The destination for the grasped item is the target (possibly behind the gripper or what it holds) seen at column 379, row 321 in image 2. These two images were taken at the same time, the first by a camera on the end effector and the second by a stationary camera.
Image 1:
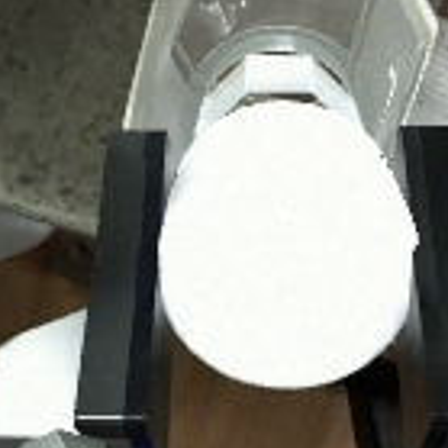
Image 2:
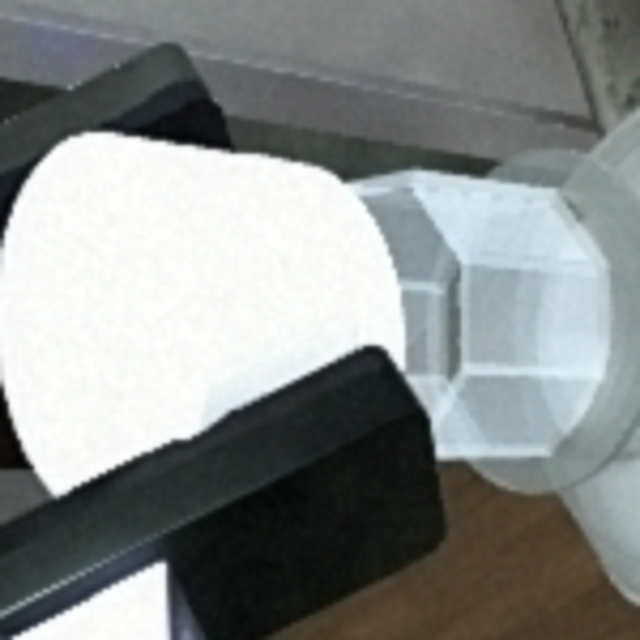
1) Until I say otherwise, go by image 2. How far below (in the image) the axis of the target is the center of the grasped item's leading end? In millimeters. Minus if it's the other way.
+3.3
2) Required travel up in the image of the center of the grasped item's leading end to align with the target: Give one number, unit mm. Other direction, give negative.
+3.3
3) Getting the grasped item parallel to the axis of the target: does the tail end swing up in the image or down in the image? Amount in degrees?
down, 1°
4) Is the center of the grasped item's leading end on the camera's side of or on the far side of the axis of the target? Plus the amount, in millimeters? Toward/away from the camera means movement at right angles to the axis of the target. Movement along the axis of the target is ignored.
far side, 2.3 mm
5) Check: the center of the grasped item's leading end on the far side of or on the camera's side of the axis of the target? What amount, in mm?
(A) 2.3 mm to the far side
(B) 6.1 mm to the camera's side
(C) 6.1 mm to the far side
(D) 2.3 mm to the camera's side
A
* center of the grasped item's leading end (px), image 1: (282, 212)
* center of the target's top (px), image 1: (279, 164)
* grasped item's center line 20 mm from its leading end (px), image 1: (287, 272)
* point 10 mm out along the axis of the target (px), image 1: (280, 188)
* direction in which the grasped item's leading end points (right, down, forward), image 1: [-0.01, -0.22, 0.98]
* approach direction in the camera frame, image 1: [0.00, -0.26, 0.97]
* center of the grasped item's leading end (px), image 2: (289, 354)
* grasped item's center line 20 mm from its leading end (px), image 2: (96, 339)
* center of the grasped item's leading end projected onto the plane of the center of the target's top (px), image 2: (362, 358)
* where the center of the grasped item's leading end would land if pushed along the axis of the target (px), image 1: (282, 190)
